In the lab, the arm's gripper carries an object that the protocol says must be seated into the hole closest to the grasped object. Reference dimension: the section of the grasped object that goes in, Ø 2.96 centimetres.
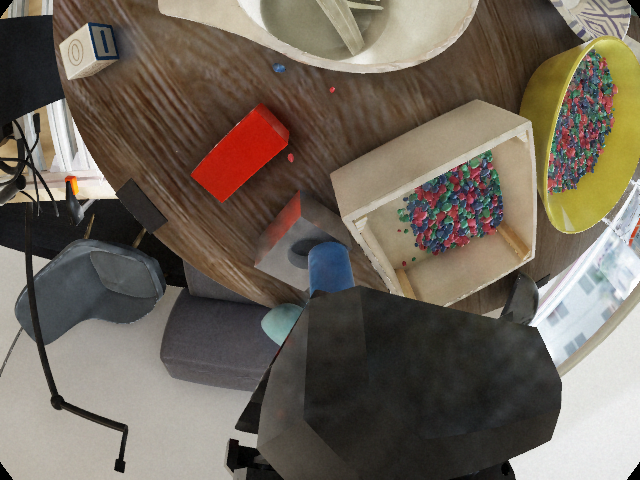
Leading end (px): [328, 256]
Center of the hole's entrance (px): [308, 254]
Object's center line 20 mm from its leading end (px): [331, 277]
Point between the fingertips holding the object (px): [313, 305]
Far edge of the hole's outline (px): [310, 269]
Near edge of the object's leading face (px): [326, 241]
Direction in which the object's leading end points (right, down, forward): [-0.07, -0.66, 0.75]
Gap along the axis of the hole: 1.1 mm
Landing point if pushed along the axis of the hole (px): [328, 255]
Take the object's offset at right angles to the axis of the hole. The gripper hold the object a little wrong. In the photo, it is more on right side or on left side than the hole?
Right side
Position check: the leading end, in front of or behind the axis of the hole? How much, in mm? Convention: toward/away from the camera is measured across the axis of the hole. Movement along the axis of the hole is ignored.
3.3 mm behind
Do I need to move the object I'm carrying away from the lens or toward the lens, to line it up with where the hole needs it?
I need to move it toward the lens.
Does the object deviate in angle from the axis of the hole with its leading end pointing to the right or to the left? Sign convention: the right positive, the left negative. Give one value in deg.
1
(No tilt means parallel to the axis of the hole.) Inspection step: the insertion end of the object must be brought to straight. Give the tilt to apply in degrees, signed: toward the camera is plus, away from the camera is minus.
-3°
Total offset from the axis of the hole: 14.4 mm
